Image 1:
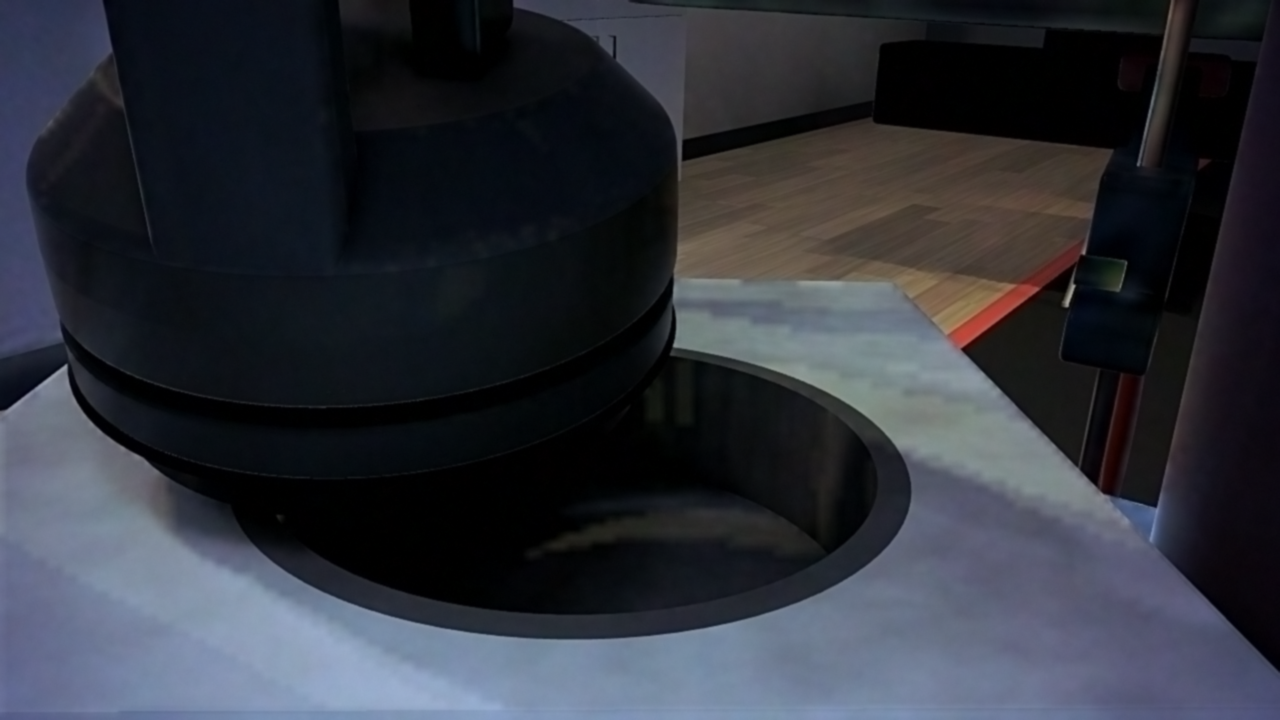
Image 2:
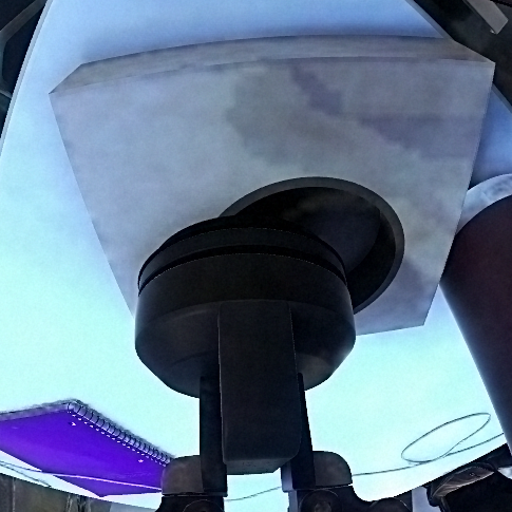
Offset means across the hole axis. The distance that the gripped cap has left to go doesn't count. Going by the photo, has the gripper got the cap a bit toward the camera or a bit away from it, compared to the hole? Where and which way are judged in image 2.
A bit toward the camera, 10.0 mm.
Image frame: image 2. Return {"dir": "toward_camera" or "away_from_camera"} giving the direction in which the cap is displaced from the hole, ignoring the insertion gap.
{"dir": "toward_camera"}
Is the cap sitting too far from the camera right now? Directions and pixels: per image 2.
No
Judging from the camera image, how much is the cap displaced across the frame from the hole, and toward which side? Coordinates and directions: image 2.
25.2 mm toward the left
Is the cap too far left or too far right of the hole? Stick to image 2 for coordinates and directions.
left
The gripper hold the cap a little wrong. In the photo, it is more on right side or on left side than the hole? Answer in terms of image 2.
Left side
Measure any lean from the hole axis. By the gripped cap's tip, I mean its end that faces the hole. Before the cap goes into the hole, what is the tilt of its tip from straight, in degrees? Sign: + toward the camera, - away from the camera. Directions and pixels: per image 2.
+11°
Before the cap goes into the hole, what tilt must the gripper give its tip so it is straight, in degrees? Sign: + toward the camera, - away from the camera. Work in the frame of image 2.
-11°
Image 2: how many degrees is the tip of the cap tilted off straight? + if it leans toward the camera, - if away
+11°
